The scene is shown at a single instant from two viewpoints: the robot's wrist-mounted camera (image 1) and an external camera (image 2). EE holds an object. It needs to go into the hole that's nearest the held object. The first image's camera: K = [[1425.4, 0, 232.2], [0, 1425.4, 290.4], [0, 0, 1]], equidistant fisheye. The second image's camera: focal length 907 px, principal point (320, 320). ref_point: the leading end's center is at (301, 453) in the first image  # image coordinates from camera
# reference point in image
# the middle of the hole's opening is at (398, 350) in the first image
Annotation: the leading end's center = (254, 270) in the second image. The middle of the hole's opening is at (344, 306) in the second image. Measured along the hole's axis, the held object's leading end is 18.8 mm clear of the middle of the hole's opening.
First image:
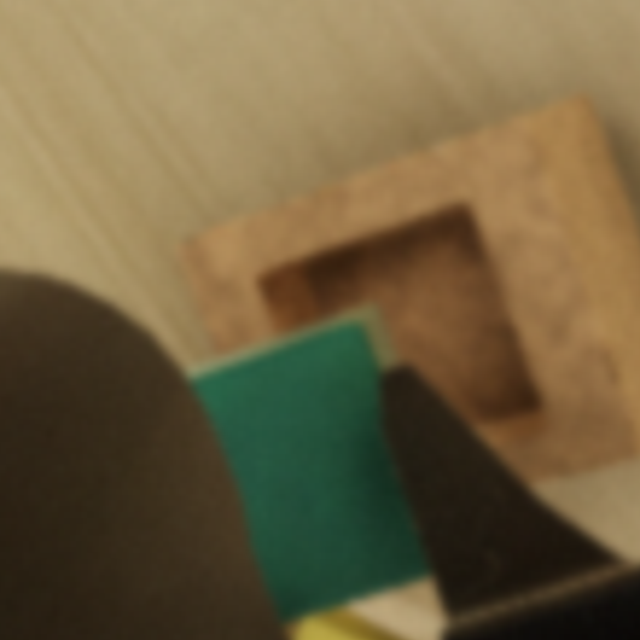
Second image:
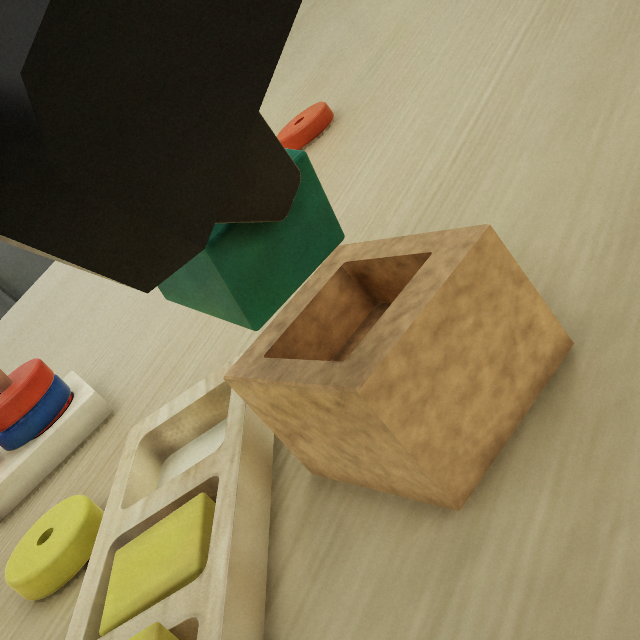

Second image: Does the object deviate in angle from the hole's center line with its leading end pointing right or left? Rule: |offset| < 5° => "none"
Left
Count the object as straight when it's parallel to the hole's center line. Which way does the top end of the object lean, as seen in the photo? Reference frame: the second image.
Right
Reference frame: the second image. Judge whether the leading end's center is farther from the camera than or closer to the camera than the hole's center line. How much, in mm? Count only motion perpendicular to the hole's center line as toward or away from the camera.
Farther, 6.2 mm
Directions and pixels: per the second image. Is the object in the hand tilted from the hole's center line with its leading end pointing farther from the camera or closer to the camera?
Farther
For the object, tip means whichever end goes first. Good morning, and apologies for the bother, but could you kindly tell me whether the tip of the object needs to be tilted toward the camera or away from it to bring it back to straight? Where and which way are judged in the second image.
Toward
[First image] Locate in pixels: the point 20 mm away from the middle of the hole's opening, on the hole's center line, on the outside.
(343, 389)
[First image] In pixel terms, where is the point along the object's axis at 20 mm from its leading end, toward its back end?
(278, 484)
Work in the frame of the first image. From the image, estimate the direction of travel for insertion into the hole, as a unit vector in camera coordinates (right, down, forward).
[0.46, -0.22, 0.86]
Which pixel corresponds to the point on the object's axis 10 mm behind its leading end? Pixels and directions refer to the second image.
(236, 237)
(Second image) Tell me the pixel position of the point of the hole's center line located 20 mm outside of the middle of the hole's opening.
(292, 242)
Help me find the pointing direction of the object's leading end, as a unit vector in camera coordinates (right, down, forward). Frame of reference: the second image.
[0.37, 0.70, 0.61]
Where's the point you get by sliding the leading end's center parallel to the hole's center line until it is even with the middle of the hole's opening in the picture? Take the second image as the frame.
(303, 327)
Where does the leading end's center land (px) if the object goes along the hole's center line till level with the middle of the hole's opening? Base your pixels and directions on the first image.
(355, 412)
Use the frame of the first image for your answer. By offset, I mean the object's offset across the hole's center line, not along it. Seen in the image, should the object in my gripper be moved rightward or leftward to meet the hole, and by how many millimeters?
Rightward, 6.4 mm
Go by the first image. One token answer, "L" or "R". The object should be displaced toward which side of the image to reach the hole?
R
